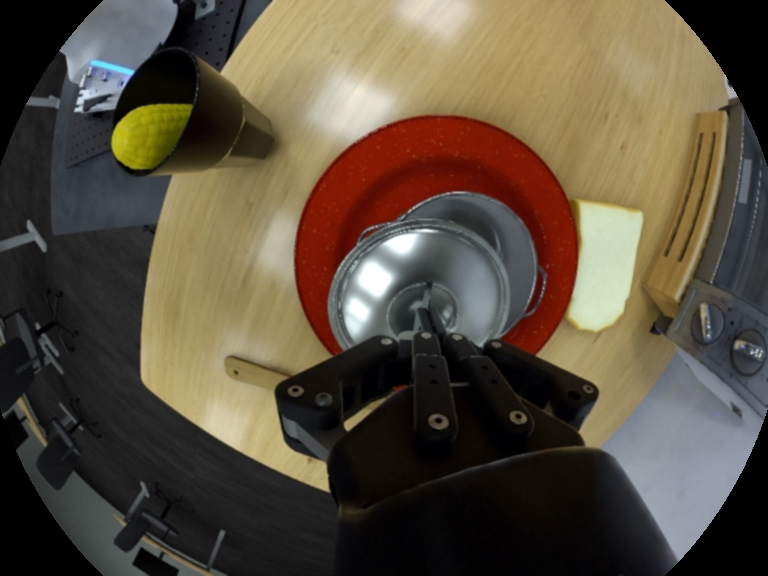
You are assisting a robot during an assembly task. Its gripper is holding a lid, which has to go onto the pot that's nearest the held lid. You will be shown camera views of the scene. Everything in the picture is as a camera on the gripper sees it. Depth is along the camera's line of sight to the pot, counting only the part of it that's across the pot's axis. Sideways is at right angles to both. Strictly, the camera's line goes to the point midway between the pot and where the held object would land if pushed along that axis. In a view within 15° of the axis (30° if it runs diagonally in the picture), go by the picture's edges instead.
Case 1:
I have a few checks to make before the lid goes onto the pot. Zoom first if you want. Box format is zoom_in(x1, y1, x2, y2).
zoom_in(270, 120, 650, 500)
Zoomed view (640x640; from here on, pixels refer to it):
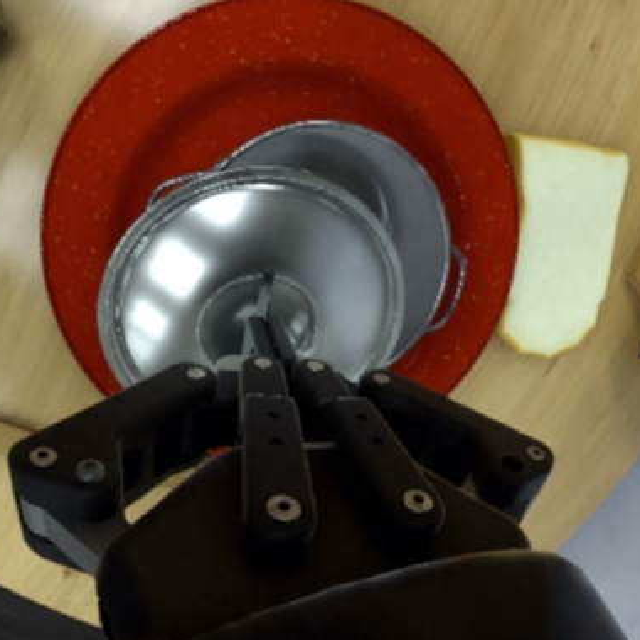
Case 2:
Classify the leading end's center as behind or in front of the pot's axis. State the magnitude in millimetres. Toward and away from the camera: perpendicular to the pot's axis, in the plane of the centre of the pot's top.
0.3 mm behind
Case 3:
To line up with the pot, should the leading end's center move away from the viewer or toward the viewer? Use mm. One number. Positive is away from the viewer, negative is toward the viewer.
-0.3
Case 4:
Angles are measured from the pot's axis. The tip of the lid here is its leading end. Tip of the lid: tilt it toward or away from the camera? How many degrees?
Away, 5.8°
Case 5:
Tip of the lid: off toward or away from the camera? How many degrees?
Toward, 5.8°
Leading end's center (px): [255, 319]
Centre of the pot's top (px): [324, 269]
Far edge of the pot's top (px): [374, 378]
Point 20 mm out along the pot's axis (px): [337, 285]
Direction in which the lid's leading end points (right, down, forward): [-0.01, -0.41, 0.91]
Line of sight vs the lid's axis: 30.0°
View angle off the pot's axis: 22.5°
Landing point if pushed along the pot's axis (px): [252, 309]
